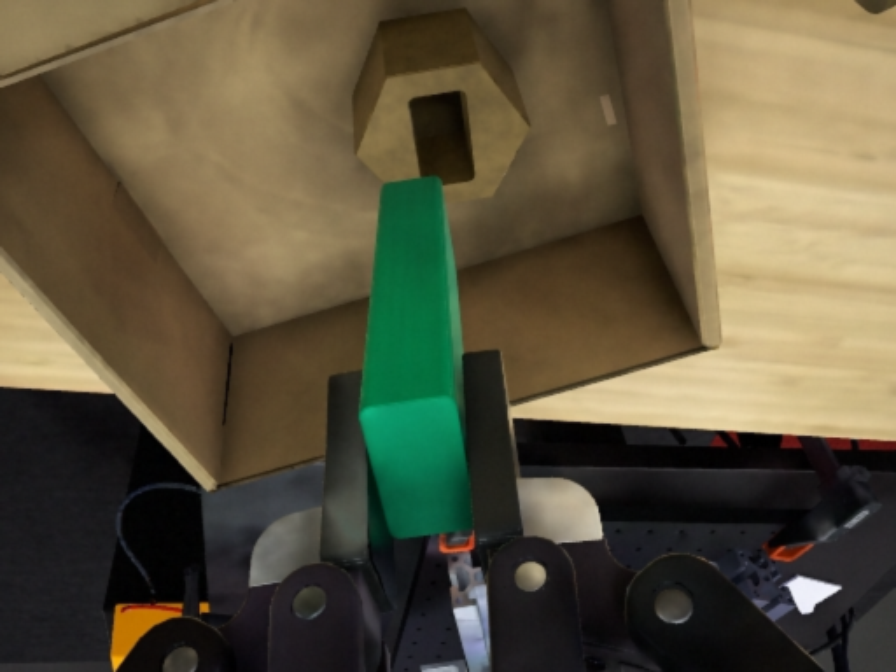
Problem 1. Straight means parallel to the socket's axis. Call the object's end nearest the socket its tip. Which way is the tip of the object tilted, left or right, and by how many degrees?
Right, 2 degrees
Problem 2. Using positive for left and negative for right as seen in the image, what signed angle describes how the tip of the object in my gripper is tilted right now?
-2°
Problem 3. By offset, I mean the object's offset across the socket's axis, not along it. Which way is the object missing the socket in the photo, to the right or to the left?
It's missing it to the left.
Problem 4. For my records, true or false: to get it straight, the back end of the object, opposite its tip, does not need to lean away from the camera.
False
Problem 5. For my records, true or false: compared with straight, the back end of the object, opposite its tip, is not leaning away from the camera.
True
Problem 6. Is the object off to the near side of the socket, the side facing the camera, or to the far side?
far
